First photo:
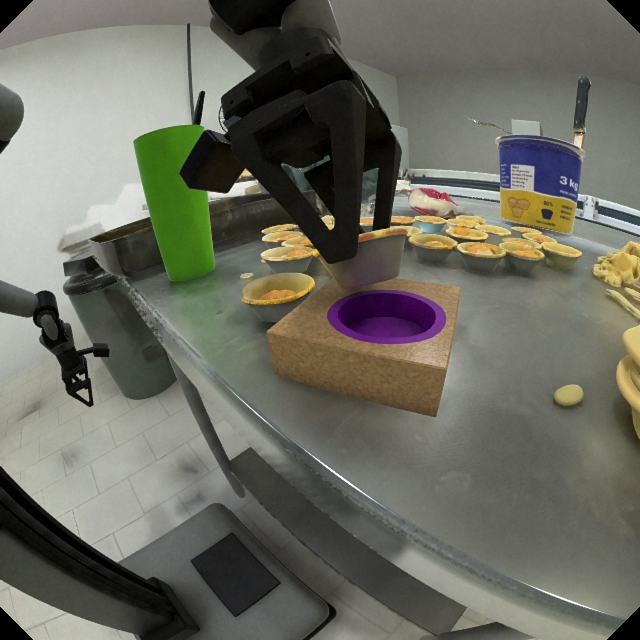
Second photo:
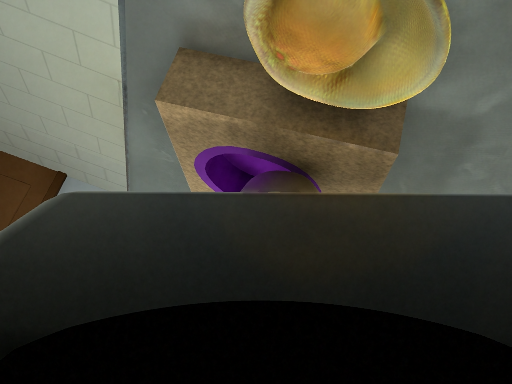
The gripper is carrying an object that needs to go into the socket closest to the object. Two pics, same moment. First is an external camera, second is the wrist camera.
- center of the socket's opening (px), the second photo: (256, 184)
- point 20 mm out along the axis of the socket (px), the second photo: (243, 225)
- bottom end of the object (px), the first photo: (371, 283)

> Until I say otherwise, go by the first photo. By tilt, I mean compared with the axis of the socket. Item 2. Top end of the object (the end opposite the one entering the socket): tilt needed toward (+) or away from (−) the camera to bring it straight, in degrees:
20°
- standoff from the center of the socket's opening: 9.1 mm
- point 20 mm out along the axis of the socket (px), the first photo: (387, 274)

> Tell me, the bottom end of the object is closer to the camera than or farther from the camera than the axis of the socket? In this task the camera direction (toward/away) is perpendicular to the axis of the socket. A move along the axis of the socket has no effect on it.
farther

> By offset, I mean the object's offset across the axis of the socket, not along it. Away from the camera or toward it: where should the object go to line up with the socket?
Toward it
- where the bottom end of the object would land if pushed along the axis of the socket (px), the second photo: (284, 178)

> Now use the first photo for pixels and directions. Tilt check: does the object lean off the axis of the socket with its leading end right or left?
right
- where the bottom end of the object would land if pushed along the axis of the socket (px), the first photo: (371, 299)
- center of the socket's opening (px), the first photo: (387, 312)
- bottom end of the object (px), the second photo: (278, 197)
